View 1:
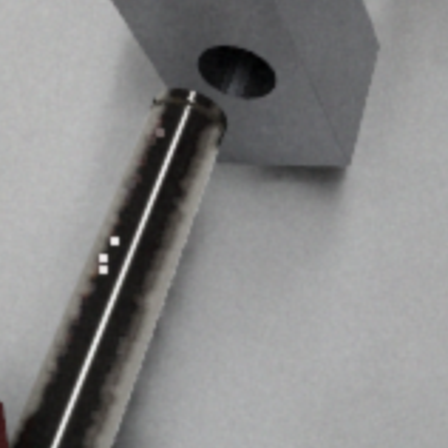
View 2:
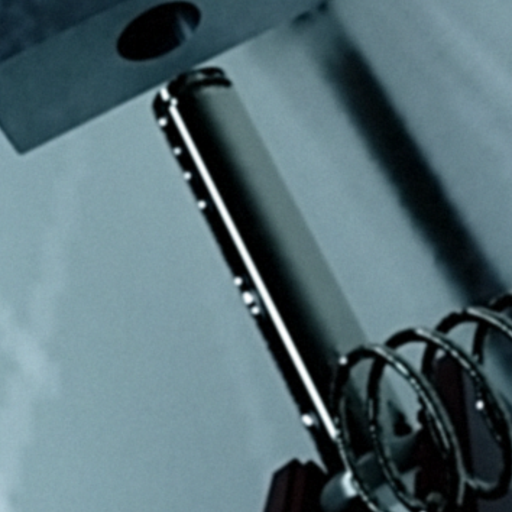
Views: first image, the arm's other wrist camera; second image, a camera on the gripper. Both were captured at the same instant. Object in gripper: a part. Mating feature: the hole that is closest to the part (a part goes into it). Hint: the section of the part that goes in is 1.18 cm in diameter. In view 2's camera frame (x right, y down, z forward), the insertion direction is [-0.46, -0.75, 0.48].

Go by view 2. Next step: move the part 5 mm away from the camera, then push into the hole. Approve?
No. That move goes the wrong way. Move the part 5 mm toward the camera. Then slide it straight in.
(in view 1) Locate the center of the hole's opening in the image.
(236, 73)
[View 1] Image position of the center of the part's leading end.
(190, 112)
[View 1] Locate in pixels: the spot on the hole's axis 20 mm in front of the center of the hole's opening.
(198, 182)
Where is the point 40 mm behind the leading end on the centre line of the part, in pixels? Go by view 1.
(95, 355)
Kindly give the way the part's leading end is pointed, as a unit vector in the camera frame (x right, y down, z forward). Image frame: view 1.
[0.35, -0.79, 0.50]
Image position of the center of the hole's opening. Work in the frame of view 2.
(159, 31)
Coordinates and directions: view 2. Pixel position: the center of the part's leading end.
(189, 91)
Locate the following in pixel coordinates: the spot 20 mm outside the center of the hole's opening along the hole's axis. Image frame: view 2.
(222, 148)
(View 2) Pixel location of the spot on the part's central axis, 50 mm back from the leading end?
(355, 419)
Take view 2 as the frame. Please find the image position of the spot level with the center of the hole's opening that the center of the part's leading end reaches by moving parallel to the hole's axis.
(167, 50)
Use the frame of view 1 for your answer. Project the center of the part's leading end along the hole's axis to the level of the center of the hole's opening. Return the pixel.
(204, 74)
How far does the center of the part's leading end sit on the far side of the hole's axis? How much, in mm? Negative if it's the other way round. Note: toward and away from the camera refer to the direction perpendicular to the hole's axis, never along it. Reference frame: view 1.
3
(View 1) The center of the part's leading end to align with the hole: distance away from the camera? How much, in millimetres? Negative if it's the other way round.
-3
